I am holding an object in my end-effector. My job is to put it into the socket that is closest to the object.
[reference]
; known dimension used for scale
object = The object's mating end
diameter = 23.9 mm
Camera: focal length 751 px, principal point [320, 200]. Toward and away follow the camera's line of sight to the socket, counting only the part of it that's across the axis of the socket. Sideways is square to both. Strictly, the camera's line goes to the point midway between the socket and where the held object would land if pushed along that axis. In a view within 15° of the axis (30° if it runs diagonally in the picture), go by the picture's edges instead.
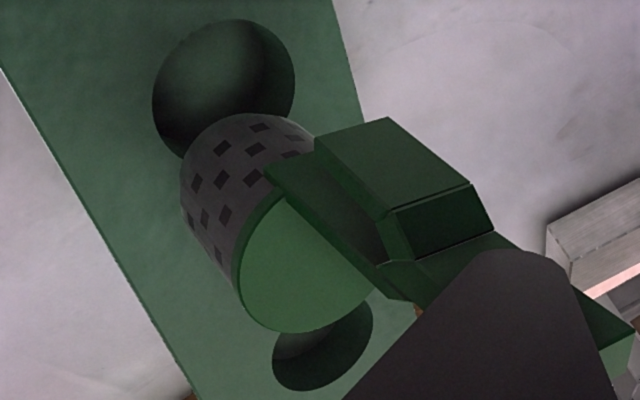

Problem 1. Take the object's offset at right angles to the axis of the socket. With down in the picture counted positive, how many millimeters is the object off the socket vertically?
8.2 mm
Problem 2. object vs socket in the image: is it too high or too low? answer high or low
low
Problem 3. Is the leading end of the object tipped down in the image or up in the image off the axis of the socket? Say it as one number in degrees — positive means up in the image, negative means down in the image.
1
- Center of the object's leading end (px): [237, 171]
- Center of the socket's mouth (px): [227, 96]
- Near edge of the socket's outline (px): [173, 47]
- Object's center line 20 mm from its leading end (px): [296, 230]
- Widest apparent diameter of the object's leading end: 130 px
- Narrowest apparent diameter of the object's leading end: 106 px
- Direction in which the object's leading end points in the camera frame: [-0.50, -0.44, 0.75]
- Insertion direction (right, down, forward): [-0.51, -0.44, 0.74]
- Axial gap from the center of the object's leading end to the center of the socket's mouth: 10.7 mm
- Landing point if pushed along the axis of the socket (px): [211, 146]
